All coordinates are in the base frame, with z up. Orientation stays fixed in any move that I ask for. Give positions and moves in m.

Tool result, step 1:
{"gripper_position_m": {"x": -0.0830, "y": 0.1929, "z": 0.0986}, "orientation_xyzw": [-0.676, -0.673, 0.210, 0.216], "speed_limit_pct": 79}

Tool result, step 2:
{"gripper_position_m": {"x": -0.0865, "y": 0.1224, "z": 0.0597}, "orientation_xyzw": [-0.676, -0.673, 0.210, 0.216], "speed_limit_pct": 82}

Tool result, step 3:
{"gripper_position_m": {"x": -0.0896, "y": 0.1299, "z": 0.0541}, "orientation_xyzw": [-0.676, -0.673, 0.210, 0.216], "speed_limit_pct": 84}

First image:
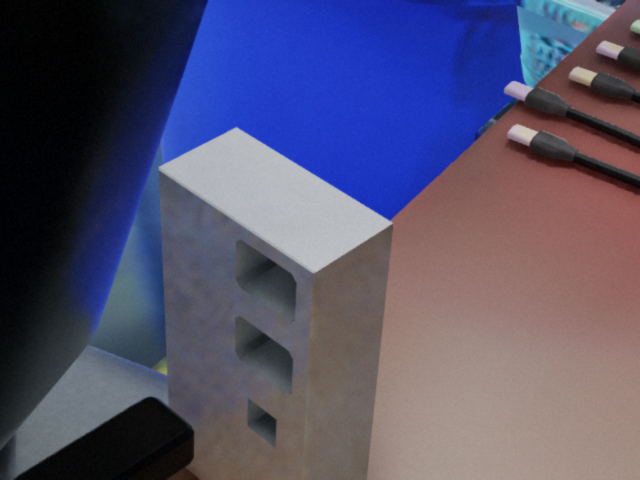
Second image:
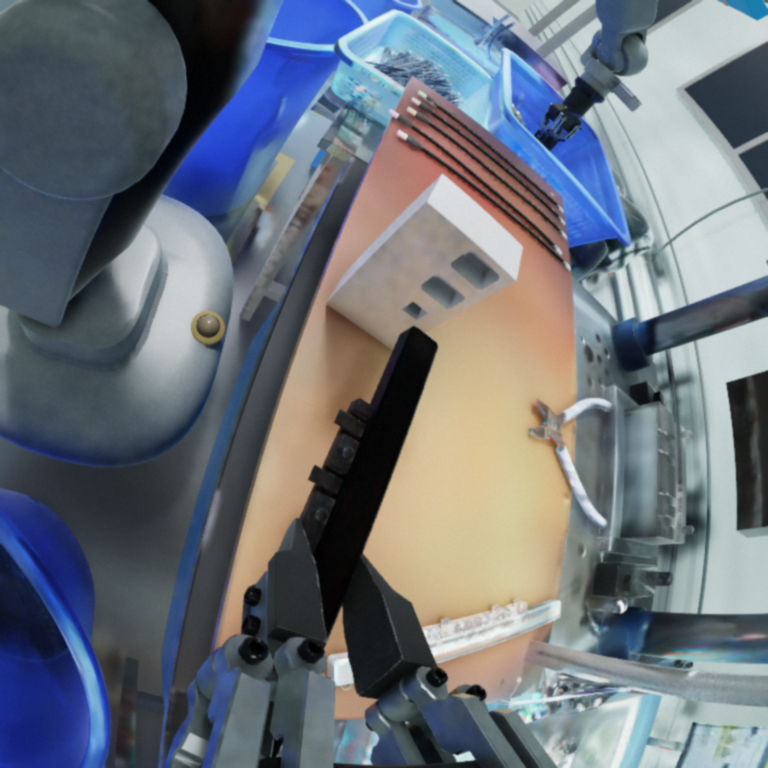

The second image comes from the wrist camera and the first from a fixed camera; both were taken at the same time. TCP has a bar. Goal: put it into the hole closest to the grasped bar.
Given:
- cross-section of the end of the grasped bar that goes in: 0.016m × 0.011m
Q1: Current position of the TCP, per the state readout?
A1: {"x": -0.0896, "y": 0.1299, "z": 0.0541}
